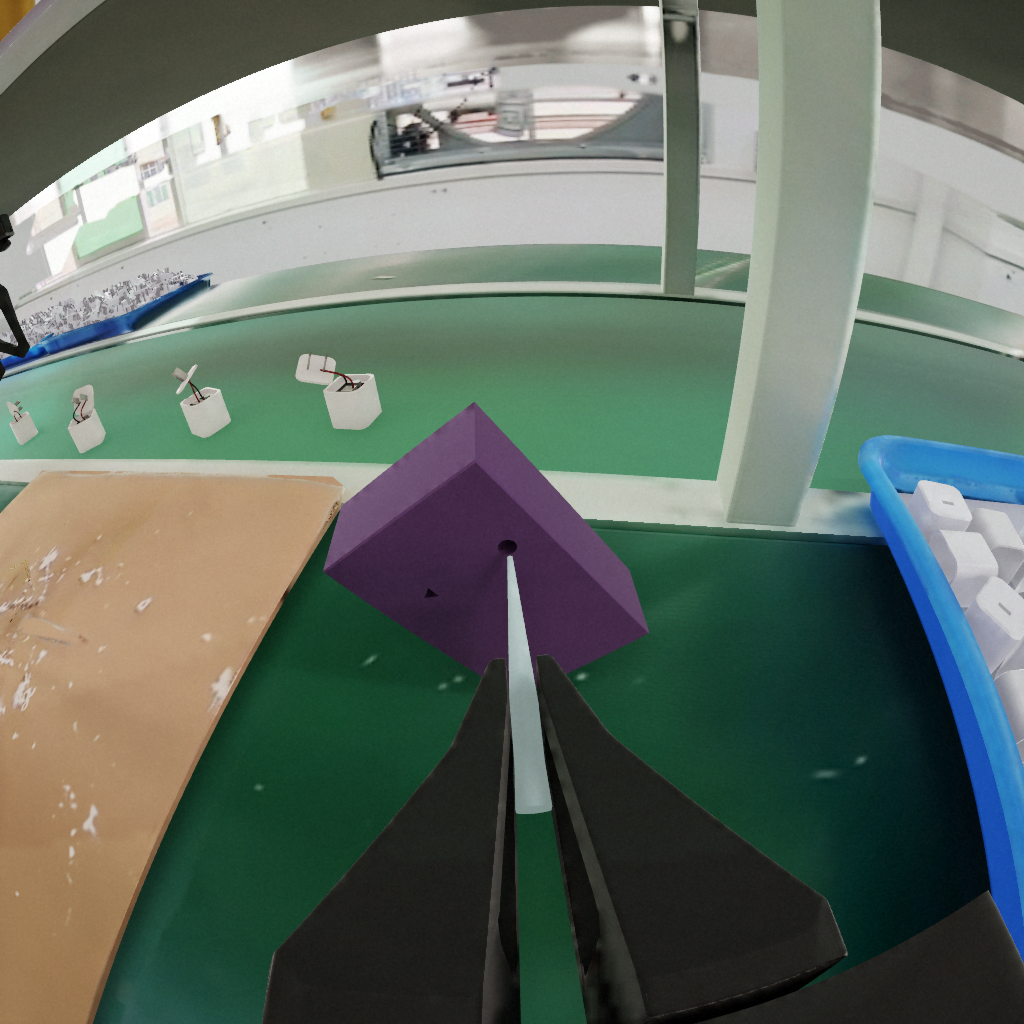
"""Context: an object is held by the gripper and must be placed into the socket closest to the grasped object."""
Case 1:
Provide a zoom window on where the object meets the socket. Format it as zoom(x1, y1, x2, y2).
zoom(450, 530, 600, 680)
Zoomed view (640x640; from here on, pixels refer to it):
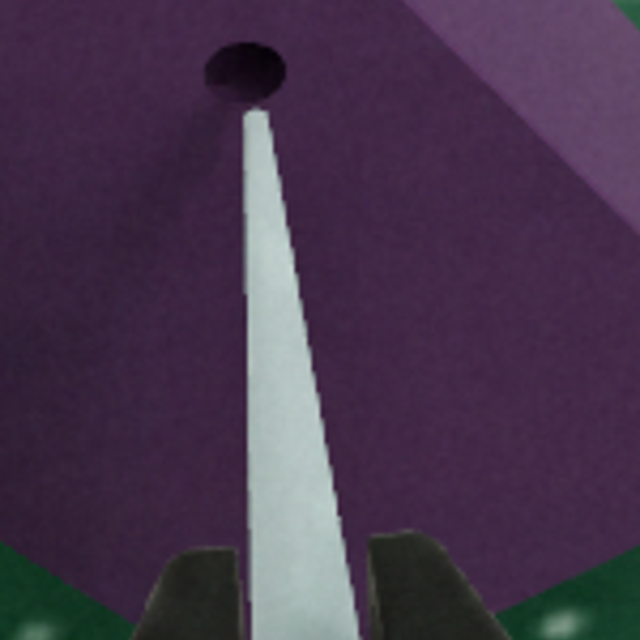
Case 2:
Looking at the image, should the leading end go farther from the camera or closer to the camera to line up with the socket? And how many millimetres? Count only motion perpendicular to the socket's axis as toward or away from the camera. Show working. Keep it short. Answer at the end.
Leading end at (256, 117), socket at (244, 73)
Gap along the axis ≈ 3.5 mm
Pushed straight in, it lands at (252, 77)
Its miss has a component of 5.3 px farther from the camera
Scale that way ≈ 11.65 px/mm
Offset = 5.3 / 11.65 = 0.5 mm
Answer: 0.5 mm closer
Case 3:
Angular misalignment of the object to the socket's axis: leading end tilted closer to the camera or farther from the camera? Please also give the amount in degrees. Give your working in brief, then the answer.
If it were straight, the object would be seen about 44° from end-on
It's seen about 51° from end-on
Its back end leans 51 - 44 = 7° farther from the camera, so its leading end points closer to the camera
Answer: 7 degrees closer
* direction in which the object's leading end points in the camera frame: [-0.07, -0.71, 0.70]
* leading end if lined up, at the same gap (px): (248, 112)
